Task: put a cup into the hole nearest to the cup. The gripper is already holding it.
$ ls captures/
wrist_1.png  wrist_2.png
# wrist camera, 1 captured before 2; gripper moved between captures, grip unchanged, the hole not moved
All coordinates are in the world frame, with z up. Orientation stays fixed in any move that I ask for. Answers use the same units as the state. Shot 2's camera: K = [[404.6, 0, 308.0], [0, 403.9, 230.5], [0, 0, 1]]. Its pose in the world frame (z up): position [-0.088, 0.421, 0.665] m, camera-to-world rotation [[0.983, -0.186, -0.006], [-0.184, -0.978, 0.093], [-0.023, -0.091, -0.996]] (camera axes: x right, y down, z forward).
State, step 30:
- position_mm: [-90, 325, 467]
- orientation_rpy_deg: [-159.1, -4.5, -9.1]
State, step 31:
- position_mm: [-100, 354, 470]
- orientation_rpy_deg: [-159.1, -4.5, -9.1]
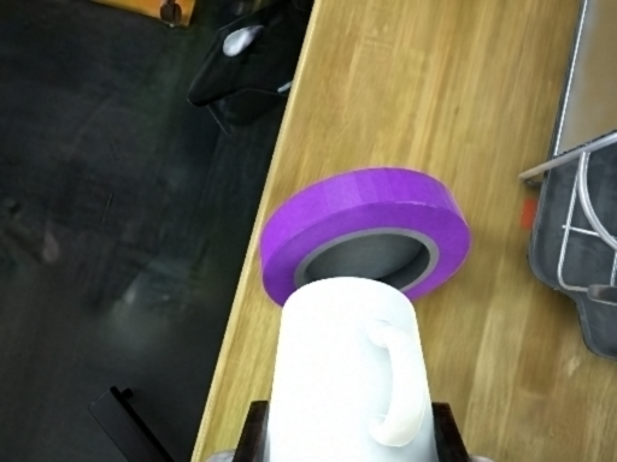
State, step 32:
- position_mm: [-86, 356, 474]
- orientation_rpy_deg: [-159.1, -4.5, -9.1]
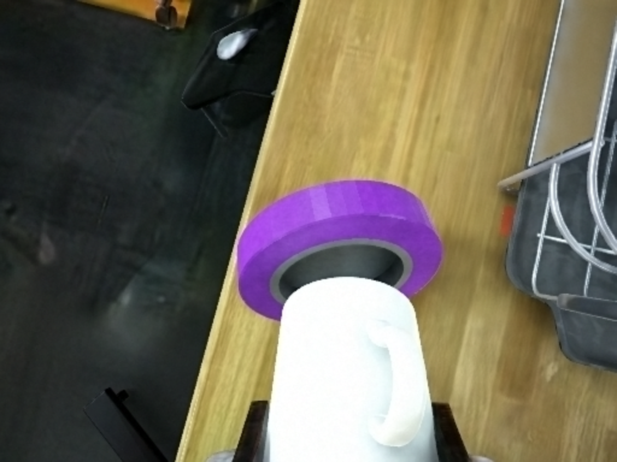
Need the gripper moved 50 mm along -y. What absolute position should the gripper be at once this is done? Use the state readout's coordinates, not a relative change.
[-86, 306, 474]
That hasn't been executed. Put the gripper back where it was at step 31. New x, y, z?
[-100, 354, 470]
